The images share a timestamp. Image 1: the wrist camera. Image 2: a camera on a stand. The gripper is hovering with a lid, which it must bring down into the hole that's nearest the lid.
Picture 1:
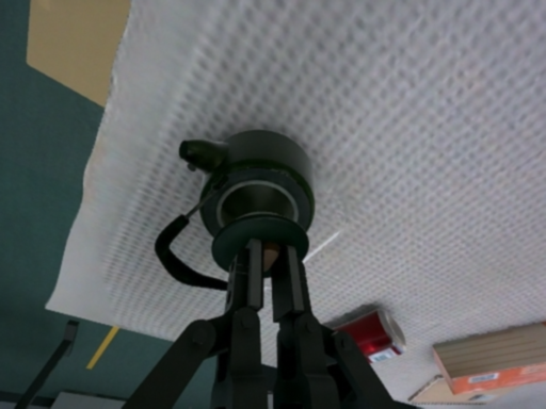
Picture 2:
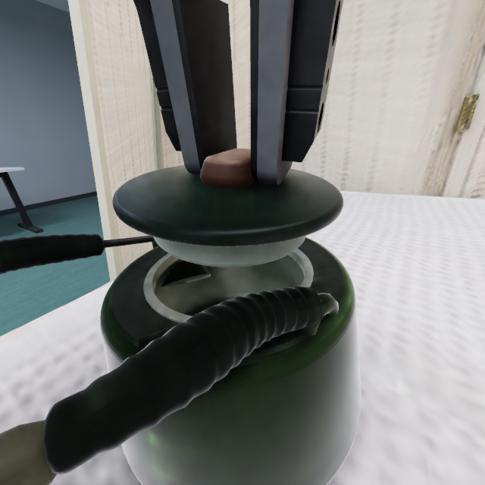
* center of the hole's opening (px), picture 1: [257, 216]
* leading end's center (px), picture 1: [260, 236]
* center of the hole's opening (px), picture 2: [229, 264]
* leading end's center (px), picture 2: [231, 224]
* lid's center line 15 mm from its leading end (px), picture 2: [230, 177]
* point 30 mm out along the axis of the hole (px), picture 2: [220, 181]
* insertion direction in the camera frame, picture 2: [0.06, 0.91, 0.41]
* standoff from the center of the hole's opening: 17.0 mm
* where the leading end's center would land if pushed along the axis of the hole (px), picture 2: [235, 270]
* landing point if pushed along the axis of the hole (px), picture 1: [260, 221]

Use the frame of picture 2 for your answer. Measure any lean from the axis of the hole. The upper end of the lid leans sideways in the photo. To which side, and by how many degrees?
Right, 4°

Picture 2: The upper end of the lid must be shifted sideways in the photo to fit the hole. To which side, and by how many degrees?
Left, 4°

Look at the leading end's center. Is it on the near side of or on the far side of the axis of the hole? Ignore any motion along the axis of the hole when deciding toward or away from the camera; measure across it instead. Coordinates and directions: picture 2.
near side

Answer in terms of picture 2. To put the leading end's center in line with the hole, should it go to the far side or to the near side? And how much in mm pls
far side, 4.2 mm

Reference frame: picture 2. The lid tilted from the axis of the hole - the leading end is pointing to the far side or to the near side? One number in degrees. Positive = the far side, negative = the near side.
6

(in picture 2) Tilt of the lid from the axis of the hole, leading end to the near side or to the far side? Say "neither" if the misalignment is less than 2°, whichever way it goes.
far side

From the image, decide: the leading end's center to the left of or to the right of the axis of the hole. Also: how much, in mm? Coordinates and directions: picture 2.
right, 2.0 mm
